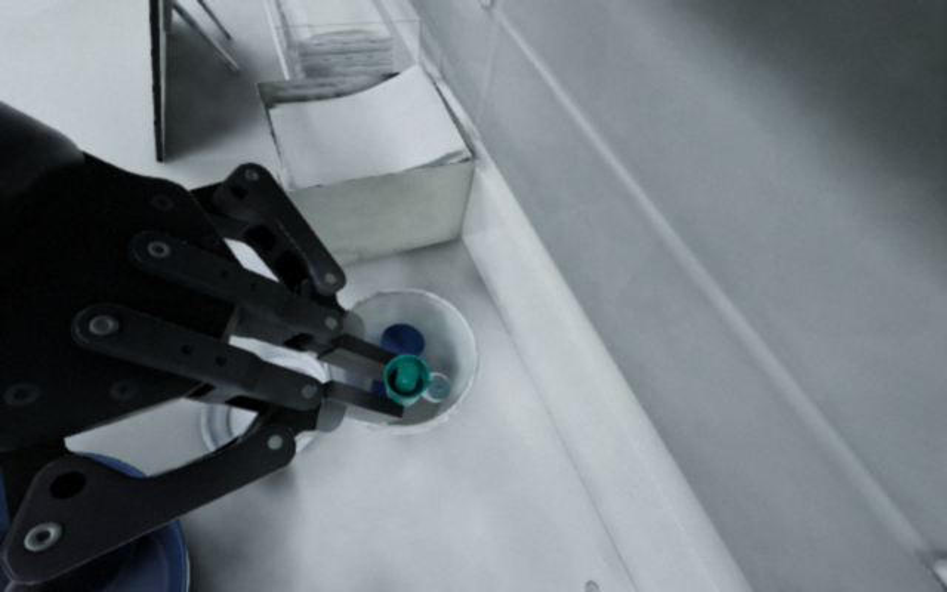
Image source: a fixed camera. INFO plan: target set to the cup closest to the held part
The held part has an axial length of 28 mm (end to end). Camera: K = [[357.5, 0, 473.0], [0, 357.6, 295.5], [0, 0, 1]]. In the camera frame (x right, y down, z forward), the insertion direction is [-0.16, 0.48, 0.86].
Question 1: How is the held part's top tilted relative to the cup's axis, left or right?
Right
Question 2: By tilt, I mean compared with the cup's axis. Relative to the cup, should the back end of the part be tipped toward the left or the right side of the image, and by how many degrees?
Toward the left side, 5 degrees
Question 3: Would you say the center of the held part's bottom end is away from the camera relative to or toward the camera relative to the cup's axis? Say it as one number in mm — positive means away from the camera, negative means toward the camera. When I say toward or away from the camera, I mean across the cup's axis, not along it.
-31.4
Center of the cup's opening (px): [404, 352]
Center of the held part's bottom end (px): [403, 390]
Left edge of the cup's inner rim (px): [329, 356]
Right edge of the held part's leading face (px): [419, 389]
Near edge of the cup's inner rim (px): [405, 427]
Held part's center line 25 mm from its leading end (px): [408, 374]
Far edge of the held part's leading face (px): [403, 374]
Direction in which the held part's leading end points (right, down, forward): [-0.24, 0.49, 0.84]
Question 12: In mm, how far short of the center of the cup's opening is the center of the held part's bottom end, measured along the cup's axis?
Can't tell exactly from this far: roughly 21 to 44 mm. A closer look would help.
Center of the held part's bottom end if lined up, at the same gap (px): [404, 328]
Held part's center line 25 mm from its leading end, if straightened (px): [403, 375]
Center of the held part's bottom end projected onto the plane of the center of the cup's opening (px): [404, 406]
